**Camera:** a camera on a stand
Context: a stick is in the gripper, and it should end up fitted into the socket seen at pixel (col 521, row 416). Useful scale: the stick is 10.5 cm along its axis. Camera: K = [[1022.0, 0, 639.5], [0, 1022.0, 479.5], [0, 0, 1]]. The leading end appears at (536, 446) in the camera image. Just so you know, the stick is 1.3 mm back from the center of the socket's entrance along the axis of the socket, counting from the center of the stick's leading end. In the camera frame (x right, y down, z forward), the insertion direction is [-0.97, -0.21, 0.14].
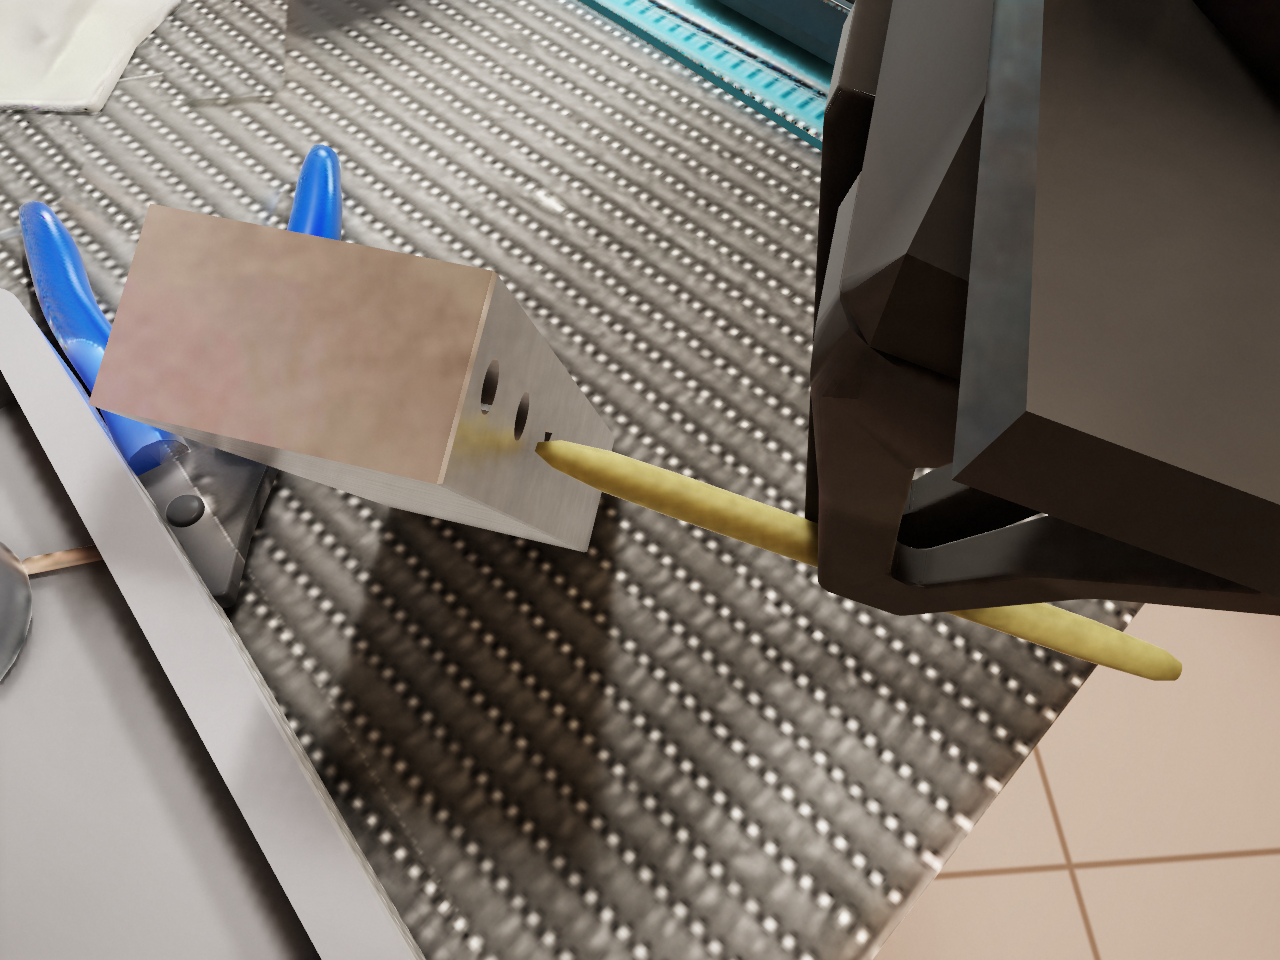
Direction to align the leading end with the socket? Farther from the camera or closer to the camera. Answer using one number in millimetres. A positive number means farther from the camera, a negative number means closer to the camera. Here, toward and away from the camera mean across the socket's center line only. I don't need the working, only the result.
-6
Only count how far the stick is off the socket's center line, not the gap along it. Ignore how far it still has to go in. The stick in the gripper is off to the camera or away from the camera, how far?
Away from the camera, 6 mm.
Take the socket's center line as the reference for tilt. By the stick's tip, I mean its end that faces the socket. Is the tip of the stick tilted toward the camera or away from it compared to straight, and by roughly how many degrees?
Toward the camera, 14°
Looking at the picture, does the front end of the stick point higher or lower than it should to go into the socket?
higher
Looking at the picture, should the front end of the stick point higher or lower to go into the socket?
lower
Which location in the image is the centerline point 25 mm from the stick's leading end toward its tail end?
(697, 502)
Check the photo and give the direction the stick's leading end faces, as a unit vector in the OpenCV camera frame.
[-0.94, -0.33, -0.11]
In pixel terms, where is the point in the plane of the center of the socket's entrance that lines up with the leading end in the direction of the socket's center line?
(527, 444)
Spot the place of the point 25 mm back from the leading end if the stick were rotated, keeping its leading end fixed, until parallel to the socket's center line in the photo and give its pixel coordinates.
(704, 483)
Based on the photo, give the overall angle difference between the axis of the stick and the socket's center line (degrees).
16
